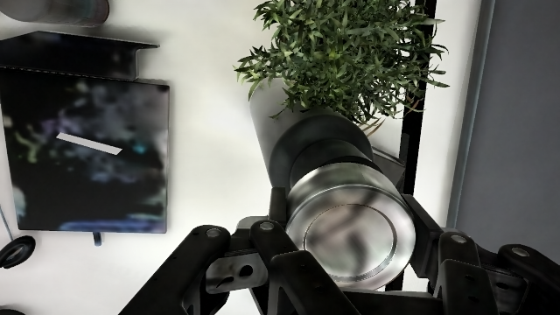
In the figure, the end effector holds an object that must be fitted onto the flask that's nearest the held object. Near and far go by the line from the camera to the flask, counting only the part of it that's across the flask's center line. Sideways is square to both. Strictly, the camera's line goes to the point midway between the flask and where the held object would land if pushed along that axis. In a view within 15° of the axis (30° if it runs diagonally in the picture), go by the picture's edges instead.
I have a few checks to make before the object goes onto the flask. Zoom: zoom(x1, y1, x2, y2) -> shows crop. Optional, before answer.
zoom(250, 95, 470, 315)
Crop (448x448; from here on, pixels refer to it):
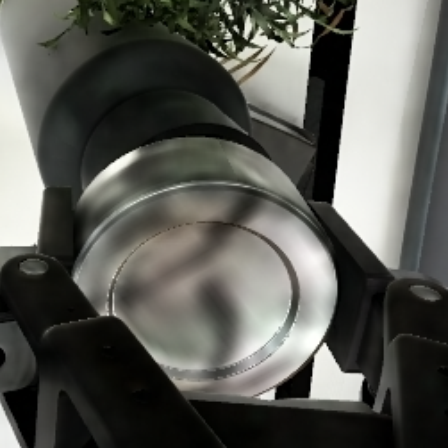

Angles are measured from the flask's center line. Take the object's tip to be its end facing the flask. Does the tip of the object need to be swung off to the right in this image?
No.

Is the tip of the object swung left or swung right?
It's swung right.

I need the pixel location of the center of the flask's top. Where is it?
(192, 211)

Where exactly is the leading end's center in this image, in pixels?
(186, 246)

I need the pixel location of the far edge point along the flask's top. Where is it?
(235, 275)

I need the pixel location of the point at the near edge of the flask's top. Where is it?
(145, 140)

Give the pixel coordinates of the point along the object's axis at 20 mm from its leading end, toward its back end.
(201, 297)

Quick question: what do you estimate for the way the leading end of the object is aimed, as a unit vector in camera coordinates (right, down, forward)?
[0.02, -0.37, 0.93]

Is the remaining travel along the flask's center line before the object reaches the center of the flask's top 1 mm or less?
No

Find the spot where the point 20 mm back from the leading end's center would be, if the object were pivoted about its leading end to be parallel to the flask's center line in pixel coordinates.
(216, 294)

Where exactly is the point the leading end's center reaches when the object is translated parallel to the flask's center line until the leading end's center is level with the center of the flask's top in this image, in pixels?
(164, 213)
